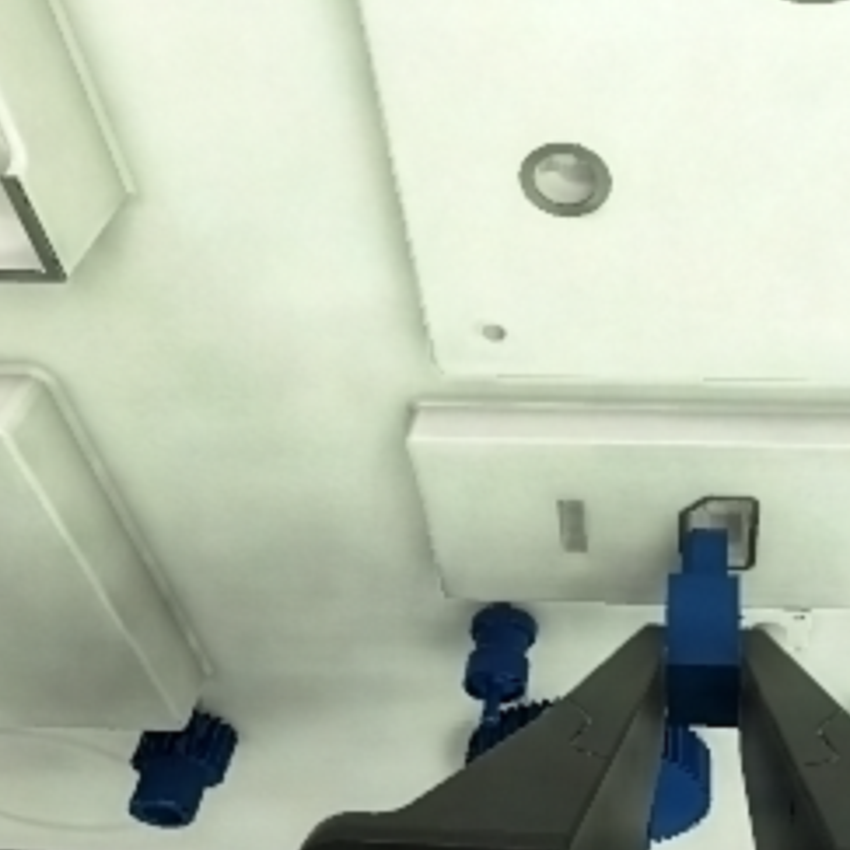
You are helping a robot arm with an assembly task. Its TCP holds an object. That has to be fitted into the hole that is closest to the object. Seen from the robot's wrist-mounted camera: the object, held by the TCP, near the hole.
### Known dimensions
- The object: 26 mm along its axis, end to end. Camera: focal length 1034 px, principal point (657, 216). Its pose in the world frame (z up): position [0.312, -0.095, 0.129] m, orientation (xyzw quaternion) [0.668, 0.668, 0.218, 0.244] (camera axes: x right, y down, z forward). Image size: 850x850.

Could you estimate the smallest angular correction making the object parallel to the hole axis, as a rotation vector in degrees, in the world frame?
[-1, -1, 0]

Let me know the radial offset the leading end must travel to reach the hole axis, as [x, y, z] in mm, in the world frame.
[-1.5, 2.3, 0.0]

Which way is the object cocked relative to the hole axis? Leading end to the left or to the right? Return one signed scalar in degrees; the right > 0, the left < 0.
1.2

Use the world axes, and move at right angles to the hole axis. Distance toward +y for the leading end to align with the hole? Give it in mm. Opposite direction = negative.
2.3

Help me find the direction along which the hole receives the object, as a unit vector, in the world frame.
[0.00, 0.00, -1.00]

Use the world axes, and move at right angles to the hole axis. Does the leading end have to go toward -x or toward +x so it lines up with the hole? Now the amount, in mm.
-x, 1.5 mm
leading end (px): (705, 555)
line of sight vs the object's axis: 57.4 degrees
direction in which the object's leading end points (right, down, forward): [0.05, -0.63, 0.77]
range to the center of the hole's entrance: 19.9 cm
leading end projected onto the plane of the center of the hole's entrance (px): (705, 539)
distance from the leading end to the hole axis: 2.8 mm
